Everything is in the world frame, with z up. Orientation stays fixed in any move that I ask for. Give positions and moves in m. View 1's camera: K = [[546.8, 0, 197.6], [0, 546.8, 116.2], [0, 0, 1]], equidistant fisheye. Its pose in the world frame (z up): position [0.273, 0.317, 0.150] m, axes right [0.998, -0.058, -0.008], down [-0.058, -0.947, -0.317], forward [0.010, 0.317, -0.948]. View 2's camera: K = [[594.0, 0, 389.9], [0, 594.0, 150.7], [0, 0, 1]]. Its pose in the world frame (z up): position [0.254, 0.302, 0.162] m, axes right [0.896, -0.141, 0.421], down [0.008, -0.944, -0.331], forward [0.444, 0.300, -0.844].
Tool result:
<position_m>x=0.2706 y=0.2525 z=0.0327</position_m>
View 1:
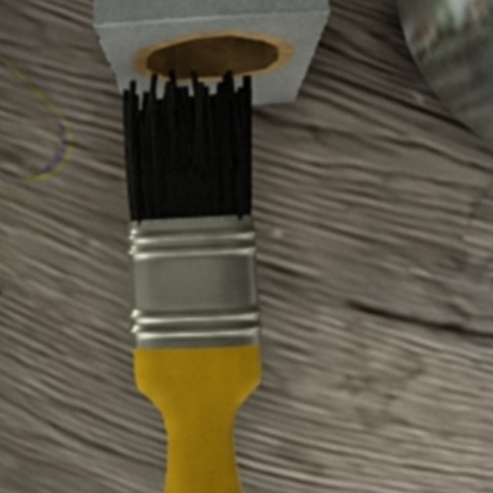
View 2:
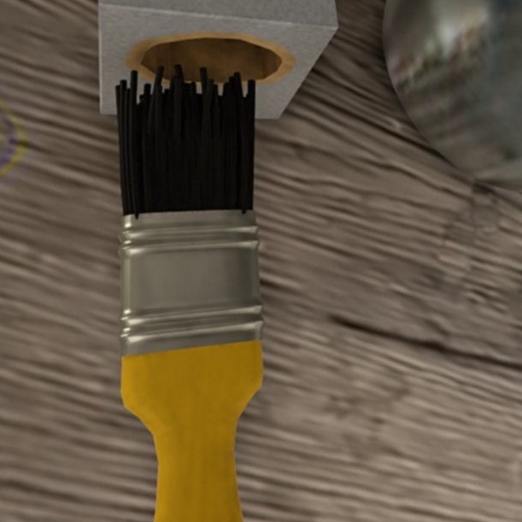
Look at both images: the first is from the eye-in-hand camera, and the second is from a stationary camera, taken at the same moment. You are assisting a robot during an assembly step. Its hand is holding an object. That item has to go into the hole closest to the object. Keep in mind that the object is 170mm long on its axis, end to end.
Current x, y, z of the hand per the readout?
x=0.2706 y=0.2525 z=0.0327
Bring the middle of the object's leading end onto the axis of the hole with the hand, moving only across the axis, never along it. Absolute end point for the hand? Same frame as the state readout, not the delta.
x=0.2771 y=0.2525 z=0.0301
